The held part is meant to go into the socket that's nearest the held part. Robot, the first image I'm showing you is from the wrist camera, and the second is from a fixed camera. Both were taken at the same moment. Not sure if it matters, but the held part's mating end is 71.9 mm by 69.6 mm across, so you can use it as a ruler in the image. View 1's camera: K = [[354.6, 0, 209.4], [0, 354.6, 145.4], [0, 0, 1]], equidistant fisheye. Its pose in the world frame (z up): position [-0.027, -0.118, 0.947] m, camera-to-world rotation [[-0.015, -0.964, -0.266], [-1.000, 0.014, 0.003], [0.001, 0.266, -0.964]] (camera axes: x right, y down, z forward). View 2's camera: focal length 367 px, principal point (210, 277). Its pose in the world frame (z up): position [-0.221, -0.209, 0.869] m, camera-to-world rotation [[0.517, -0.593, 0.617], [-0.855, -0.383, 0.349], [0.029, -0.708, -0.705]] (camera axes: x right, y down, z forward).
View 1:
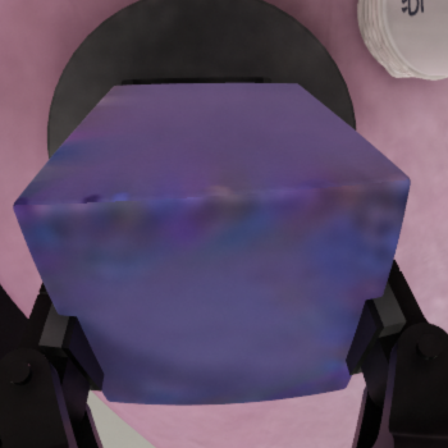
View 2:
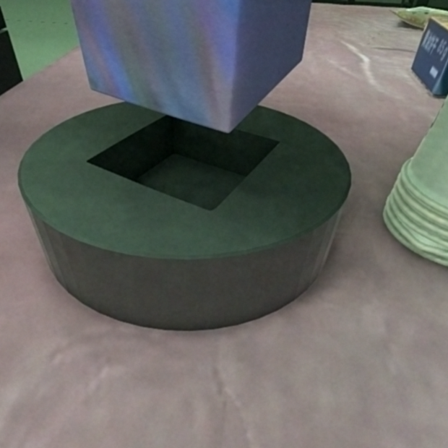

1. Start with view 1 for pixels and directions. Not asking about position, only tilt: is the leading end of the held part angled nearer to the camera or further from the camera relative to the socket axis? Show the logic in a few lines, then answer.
If it were straight, the held part would be seen about 20° from end-on
It's seen about 26° from end-on
Its rear end leans 26 - 20 = 6° further from the camera, so its leading end points nearer to the camera
Answer: Nearer
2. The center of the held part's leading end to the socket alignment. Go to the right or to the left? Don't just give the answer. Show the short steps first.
Leading end at (210, 174), socket at (200, 156)
Gap along the axis ≈ 34.5 mm
Pushed straight in, it lands at (210, 149)
Its miss has a component of 9.9 px to the right
Scale that way ≈ 2.09 px/mm
Offset = 9.9 / 2.09 = 4.7 mm
Answer: Left
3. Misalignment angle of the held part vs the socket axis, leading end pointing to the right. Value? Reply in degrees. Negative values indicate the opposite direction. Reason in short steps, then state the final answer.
Leading end at (210, 174)
50 mm back along its center line: (213, 259)
If it were straight, that would be at (211, 242)
The difference has a component of 3.8 px to the right
At about 3.88 px/mm, that's 3.8 / 3.88 = 1.0 mm
Its rear end leans asin(1.0 / 50) = 1° that way, so its leading end points to the left
Answer: -1
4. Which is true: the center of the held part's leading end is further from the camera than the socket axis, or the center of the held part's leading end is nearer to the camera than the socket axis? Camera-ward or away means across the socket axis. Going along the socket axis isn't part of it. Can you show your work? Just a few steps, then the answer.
View 1: leading end at (210, 174), socket at (200, 156)
View 2: leading end at (200, 76), socket at (188, 151)
Let g be the gap along the axis, d the offset away from view 1's camera, and s the offset to the right in view 1
s ≈ 4.7 mm
In view 1 it looks 6.8 mm out along the axis: 0.3 g + 0.95 d - 0.05 s = 6.8
In view 2 it looks 30.9 mm out along the axis: 0.9 g - 0.35 d - 0.27 s = 30.9
Solving: g = 34.4 mm, d = -3.5 mm
Answer: Nearer
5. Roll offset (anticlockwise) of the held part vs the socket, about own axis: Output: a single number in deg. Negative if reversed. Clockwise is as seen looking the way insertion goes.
0
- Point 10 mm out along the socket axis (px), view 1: (199, 162)
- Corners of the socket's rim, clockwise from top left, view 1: (120, 79), (276, 77), (271, 223), (132, 225)
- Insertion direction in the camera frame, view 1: [0.00, -0.27, 0.96]
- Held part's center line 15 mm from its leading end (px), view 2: (199, 36)
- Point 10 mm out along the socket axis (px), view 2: (188, 131)
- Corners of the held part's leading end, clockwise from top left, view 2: (83, 91), (181, 36), (307, 62), (229, 135)
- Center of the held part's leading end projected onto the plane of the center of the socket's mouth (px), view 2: (200, 152)
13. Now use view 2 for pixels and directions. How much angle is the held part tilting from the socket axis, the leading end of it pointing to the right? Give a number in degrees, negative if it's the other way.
3
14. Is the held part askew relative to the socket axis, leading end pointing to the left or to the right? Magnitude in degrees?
3 degrees right
